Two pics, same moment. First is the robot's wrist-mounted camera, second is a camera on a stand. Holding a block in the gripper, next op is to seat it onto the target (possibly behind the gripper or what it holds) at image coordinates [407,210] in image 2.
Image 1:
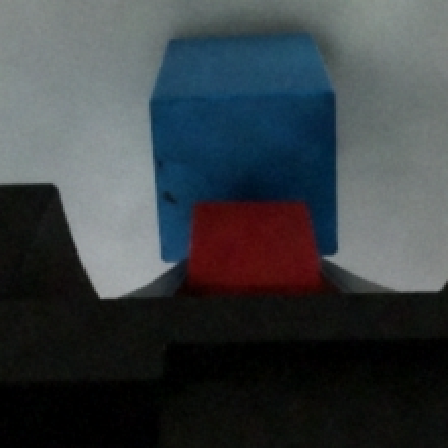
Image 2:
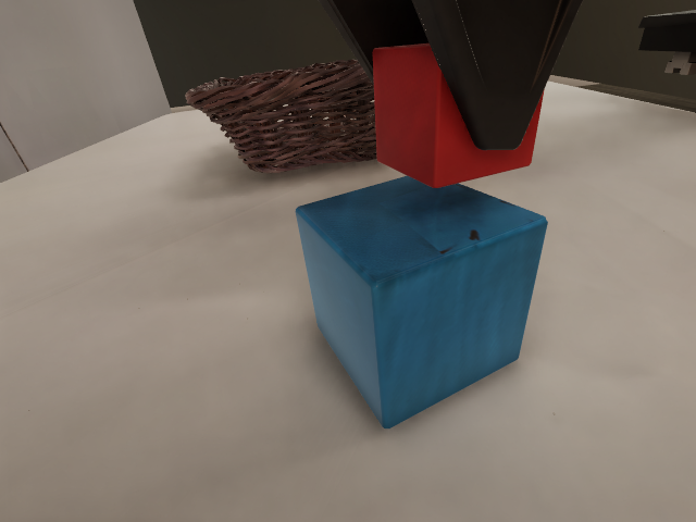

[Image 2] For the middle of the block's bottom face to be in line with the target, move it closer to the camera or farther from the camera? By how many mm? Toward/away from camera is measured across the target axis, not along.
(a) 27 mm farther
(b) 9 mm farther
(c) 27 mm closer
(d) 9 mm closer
d
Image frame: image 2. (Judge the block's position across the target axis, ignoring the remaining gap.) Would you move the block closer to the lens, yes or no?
Yes
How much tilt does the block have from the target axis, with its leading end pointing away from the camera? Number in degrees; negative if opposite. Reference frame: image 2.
-1
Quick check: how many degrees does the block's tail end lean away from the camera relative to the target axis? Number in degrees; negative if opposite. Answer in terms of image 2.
1
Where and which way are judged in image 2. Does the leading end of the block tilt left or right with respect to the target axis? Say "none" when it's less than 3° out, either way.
none
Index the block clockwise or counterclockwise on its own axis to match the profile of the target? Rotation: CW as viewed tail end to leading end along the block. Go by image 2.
counterclockwise
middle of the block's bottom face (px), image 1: (250, 250)
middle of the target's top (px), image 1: (245, 180)
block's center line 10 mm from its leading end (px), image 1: (251, 279)
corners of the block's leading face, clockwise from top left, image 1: (193, 200), (306, 199), (304, 298), (196, 299)
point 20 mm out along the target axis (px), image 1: (247, 227)
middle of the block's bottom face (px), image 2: (448, 164)
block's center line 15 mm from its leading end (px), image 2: (452, 104)
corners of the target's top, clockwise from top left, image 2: (292, 206), (426, 168), (552, 216), (373, 286)
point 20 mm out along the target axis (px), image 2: (405, 135)
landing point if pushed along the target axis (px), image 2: (447, 197)
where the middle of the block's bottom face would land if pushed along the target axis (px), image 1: (249, 226)
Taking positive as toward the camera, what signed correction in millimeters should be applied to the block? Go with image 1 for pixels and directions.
+14 mm
